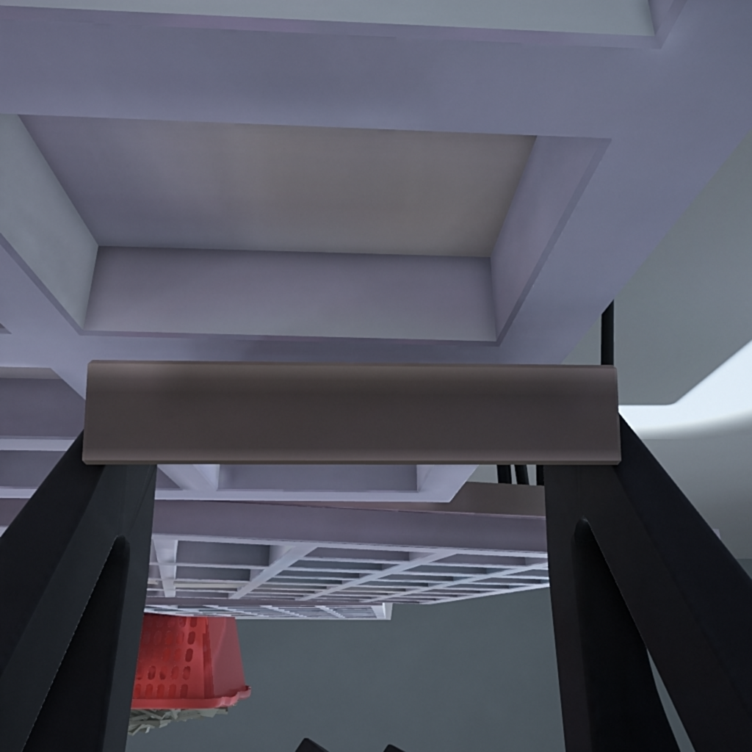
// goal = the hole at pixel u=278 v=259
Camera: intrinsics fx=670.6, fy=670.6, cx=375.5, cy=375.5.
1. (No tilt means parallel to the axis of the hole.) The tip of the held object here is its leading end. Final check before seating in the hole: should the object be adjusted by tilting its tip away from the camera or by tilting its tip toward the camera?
It should be adjusted by tilting its tip 14° away from the camera.
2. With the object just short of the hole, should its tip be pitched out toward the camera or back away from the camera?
Back away from the camera
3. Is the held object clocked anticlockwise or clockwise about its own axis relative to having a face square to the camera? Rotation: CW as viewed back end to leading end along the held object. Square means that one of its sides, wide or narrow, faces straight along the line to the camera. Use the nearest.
clockwise
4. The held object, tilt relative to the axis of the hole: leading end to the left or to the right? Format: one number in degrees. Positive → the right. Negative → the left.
-2
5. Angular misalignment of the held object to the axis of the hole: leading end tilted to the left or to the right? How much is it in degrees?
left, 2°
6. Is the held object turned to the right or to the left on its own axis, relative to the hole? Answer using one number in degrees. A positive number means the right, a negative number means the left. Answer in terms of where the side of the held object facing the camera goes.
1
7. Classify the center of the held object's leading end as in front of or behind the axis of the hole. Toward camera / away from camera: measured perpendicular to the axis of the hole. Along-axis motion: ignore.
behind
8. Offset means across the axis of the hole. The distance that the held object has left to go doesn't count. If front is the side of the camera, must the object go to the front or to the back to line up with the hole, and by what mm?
To the front, 15.5 mm.
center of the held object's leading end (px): [353, 383]
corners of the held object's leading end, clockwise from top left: [85, 359], [618, 364], [517, 398], [176, 396]
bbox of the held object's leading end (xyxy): [85, 359, 618, 398]
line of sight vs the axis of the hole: 59°
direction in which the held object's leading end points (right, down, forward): [0.00, -0.99, 0.13]
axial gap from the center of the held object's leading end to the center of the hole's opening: 0.81 cm
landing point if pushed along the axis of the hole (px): [354, 326]
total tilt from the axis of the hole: 14°
